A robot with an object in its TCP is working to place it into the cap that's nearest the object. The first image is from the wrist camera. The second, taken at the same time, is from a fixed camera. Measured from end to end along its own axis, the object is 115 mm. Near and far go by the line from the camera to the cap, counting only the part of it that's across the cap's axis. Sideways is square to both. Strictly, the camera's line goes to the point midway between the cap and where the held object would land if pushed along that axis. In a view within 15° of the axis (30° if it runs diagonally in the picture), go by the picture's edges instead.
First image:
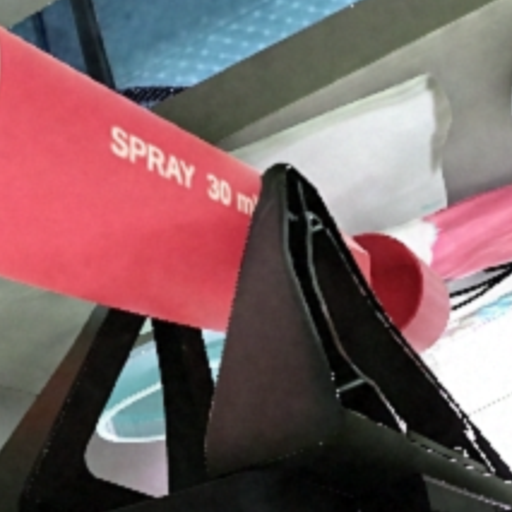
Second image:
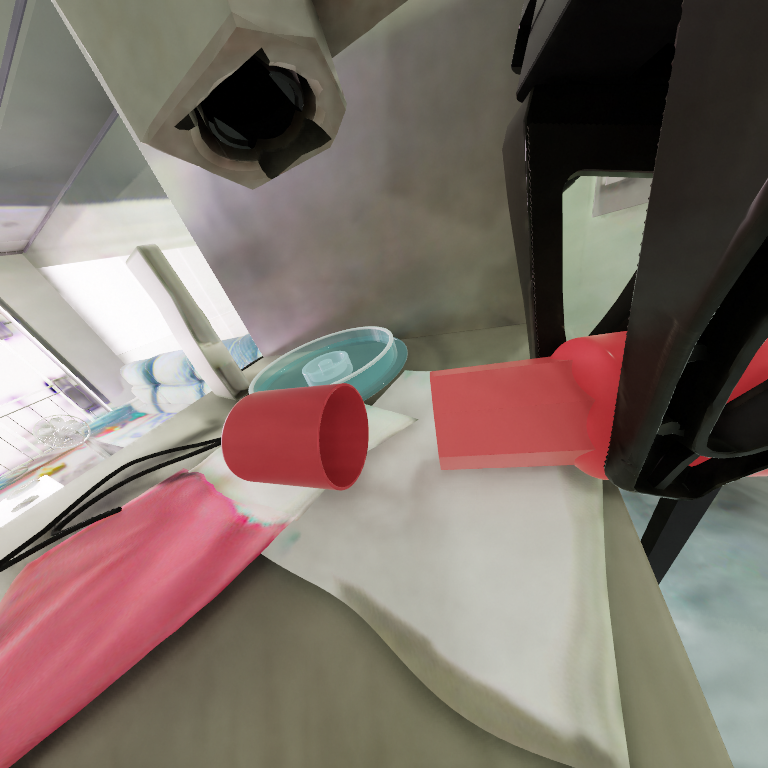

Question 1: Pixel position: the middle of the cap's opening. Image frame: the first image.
(366, 288)
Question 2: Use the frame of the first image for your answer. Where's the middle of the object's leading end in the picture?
(324, 283)
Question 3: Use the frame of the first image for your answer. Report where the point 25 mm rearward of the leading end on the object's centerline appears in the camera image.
(268, 263)
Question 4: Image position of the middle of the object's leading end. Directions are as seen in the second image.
(434, 418)
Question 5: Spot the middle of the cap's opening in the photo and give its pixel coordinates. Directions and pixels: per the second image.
(348, 434)
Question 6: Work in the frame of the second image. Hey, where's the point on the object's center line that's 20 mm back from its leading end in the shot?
(508, 412)
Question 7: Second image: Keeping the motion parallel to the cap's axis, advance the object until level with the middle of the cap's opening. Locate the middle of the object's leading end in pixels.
(348, 420)
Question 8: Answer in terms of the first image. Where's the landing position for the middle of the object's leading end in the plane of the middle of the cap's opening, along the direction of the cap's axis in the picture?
(362, 302)
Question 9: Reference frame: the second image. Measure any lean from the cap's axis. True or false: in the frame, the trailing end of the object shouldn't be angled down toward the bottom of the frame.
False
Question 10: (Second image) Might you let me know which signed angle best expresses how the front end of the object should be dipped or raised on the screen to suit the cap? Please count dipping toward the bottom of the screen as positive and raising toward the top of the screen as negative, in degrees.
-4°
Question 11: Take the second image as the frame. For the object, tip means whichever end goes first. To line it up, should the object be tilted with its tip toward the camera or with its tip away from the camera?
Tilt it 7° with its tip away from the camera.
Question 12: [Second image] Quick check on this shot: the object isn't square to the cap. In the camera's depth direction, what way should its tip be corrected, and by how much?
Away from the camera, 7°
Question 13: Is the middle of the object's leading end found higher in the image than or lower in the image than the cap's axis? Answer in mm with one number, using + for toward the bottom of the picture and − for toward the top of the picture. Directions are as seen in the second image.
-4.4
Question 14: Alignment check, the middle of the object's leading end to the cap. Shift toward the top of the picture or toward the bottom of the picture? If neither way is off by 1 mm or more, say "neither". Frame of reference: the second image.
Down
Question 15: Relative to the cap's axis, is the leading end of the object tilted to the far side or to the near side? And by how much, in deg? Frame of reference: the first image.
Near side, 6°
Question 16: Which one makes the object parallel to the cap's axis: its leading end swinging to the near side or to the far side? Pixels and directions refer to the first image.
Far side
